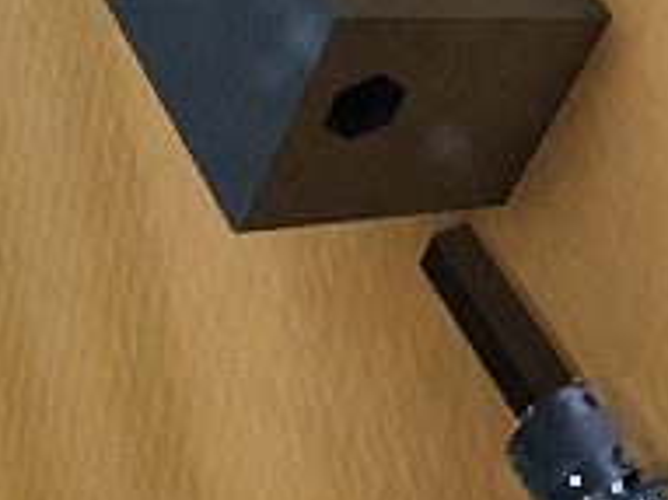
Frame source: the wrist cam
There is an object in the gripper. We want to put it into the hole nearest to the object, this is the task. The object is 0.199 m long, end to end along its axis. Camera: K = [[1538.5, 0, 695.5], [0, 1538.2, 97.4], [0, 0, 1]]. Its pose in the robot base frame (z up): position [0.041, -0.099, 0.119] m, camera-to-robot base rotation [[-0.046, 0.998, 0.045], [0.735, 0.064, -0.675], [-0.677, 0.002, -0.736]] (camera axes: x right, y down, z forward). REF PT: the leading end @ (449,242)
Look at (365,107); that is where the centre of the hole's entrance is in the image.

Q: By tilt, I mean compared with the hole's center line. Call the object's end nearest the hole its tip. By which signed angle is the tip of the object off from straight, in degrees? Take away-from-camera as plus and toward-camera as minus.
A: +4.4°

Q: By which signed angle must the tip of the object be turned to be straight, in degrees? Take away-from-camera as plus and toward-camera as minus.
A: -4.4°

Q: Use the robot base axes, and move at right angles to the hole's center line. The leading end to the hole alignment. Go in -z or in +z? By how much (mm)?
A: 2 mm -z

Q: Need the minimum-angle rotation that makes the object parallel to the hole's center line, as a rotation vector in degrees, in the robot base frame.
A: [-2, 2, -3]

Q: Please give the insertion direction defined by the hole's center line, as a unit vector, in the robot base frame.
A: [-0.62, -0.78, 0.00]

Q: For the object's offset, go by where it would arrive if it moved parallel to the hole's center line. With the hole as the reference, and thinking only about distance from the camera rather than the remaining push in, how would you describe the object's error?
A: Closer to the camera than the target

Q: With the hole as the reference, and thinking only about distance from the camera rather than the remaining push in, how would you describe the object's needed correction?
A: Further from the camera
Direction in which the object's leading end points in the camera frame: [-0.54, -0.63, 0.56]
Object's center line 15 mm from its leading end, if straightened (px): (528,364)
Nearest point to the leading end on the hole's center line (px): (458,250)
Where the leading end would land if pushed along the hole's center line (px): (355,98)
